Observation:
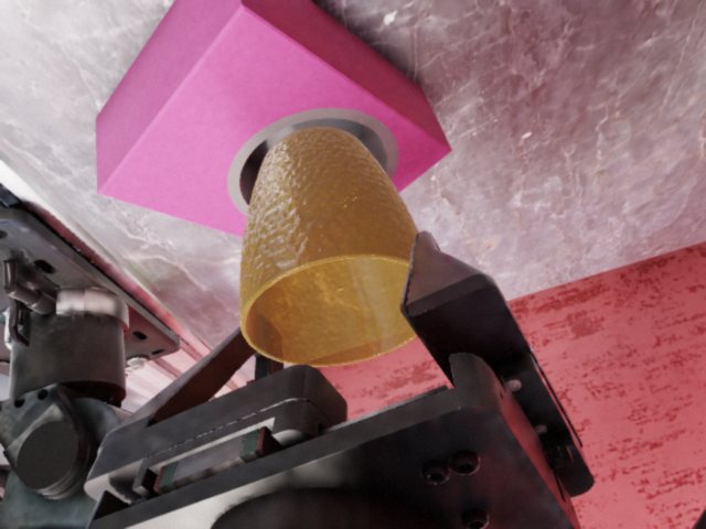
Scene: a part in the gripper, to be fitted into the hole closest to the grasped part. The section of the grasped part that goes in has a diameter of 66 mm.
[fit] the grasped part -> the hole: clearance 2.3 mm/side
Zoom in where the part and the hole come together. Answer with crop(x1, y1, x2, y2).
crop(110, 0, 460, 350)
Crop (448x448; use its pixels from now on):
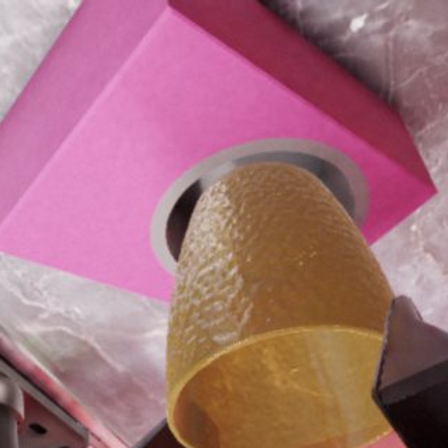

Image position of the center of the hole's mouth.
(263, 225)

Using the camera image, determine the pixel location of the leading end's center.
(264, 218)

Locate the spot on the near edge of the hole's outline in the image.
(241, 156)

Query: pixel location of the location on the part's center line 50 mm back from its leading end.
(283, 327)

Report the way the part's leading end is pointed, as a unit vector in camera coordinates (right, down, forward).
[-0.16, -0.78, 0.60]

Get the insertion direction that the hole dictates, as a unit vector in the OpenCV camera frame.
[-0.26, -0.83, 0.50]

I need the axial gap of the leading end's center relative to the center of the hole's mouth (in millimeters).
3.6 mm

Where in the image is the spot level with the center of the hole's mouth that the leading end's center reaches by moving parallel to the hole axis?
(261, 210)

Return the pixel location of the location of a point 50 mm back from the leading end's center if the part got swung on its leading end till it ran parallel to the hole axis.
(299, 335)

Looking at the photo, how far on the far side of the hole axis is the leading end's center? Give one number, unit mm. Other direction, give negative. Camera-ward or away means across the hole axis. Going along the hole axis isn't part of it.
-8.0

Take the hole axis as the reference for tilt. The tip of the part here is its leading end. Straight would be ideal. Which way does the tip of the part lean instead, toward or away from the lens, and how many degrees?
Away from the lens, 7°

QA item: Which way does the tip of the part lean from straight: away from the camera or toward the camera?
The tip leans 7° away from the camera.

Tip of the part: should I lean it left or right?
Left.

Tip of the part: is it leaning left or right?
Right.

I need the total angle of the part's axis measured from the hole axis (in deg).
9 degrees

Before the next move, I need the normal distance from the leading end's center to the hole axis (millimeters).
8.1 mm
